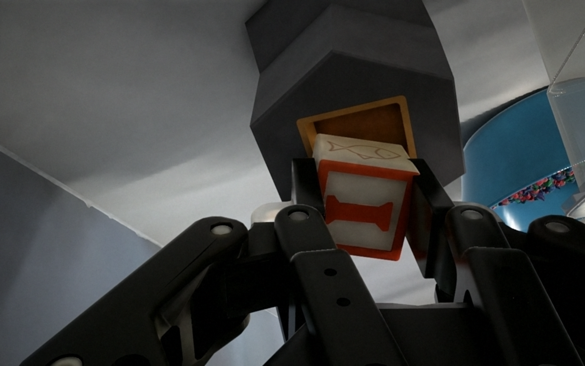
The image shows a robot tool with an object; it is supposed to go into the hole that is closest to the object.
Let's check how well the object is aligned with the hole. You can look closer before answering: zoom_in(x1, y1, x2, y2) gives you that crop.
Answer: zoom_in(210, 40, 480, 310)
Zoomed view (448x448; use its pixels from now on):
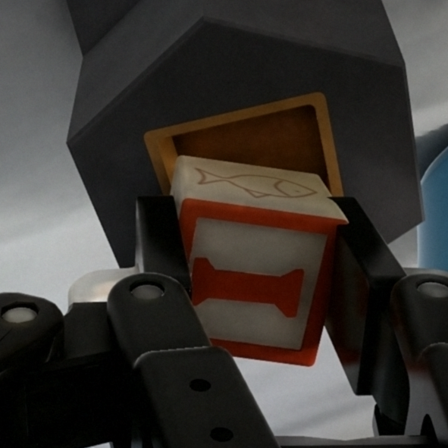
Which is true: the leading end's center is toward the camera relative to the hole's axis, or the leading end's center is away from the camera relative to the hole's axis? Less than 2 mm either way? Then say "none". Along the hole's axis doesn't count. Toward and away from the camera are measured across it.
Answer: Away
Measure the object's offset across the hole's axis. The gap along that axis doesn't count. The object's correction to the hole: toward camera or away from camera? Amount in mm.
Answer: Toward camera, 4.8 mm.
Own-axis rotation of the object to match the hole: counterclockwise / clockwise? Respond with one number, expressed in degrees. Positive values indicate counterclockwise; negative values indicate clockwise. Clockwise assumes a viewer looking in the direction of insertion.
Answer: 25
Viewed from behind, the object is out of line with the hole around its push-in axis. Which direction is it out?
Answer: Clockwise
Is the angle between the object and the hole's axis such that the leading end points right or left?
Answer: Left
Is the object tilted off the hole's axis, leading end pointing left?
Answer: Yes
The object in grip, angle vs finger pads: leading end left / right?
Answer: Right
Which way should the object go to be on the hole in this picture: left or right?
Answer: right
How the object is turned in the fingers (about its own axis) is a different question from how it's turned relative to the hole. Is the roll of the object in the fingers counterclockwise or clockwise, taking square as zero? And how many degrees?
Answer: Clockwise, 7 deg
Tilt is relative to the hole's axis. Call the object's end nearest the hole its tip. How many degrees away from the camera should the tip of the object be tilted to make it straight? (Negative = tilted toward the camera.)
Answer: -20°
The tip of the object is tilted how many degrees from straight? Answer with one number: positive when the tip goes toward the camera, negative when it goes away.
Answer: -20°
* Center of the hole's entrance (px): (249, 184)
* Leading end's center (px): (235, 230)
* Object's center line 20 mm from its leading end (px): (244, 263)
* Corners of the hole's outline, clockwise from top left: (154, 139), (314, 102), (339, 225), (194, 254)
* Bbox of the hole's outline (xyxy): [154, 102, 339, 254]
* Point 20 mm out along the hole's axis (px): (254, 243)
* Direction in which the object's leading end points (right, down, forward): [0.01, -0.33, 0.94]
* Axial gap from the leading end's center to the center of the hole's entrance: 9.7 mm
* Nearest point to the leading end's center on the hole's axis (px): (252, 211)
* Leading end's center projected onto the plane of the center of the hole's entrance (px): (233, 202)
